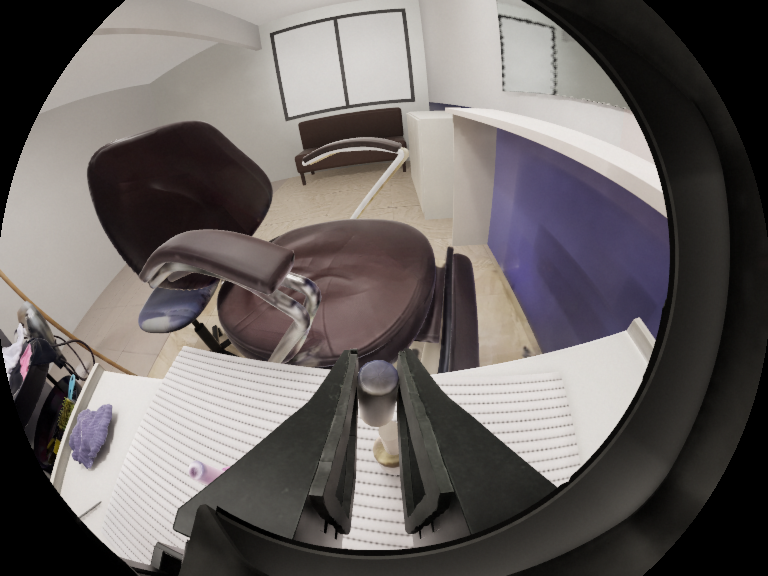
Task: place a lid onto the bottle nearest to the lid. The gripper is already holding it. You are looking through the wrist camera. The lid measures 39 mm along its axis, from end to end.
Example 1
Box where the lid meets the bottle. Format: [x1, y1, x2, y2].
[330, 340, 450, 460]
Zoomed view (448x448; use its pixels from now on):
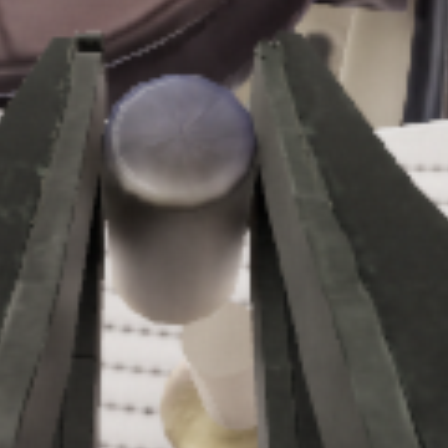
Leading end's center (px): (175, 268)
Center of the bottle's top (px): (221, 337)
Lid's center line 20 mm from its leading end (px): (177, 210)
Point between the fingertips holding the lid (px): (177, 81)
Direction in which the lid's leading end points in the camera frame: [-0.03, 0.70, 0.71]
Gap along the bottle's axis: 25 mm
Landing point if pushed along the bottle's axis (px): (197, 333)
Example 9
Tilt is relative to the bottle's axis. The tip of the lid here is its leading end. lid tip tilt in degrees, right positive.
-6
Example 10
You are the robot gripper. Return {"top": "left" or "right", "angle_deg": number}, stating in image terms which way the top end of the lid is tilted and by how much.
{"top": "right", "angle_deg": 6}
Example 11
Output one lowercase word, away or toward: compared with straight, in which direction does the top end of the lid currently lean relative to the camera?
toward
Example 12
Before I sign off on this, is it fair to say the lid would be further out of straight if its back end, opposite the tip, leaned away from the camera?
No
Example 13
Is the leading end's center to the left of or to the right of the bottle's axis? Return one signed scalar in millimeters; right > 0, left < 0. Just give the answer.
-3
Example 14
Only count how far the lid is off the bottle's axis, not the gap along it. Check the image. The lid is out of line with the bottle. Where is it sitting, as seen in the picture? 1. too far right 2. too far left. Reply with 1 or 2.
2
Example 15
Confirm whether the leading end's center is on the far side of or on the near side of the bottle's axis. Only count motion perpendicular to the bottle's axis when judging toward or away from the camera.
Far side
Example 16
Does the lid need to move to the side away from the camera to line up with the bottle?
No
